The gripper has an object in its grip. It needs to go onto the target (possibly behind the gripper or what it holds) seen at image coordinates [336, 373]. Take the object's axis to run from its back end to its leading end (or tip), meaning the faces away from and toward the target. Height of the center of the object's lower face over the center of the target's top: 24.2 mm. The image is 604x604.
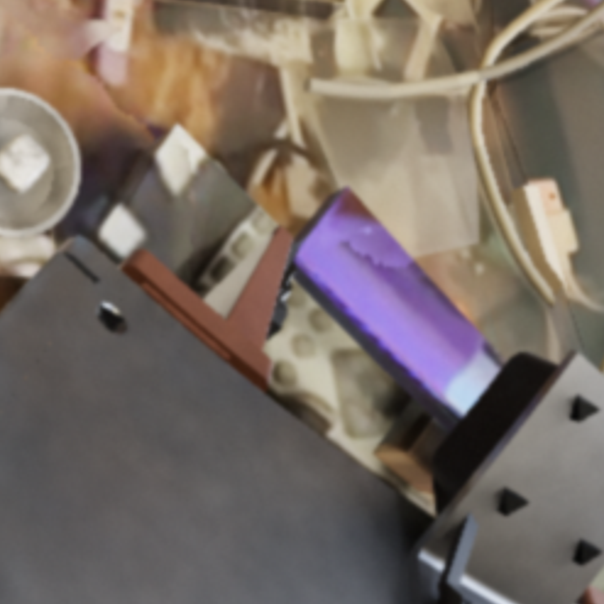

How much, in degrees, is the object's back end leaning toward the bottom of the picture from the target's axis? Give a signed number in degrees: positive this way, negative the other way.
0.1
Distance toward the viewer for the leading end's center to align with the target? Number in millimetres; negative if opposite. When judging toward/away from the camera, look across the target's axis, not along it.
4
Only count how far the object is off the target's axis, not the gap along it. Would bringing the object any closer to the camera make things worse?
No
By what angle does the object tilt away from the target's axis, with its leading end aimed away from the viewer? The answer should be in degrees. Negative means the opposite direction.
5.3
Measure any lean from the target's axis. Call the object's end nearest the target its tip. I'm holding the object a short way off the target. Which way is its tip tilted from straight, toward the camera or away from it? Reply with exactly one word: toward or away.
away
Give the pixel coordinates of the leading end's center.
(394,323)
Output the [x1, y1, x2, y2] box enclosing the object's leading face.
[273, 196, 500, 441]
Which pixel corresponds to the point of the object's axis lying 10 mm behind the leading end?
(416,318)
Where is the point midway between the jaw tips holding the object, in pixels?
(369,373)
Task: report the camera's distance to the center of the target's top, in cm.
21.9 cm
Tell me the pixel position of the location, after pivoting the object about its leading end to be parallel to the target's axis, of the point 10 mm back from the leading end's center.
(419,317)
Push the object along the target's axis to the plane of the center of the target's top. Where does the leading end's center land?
(340,334)
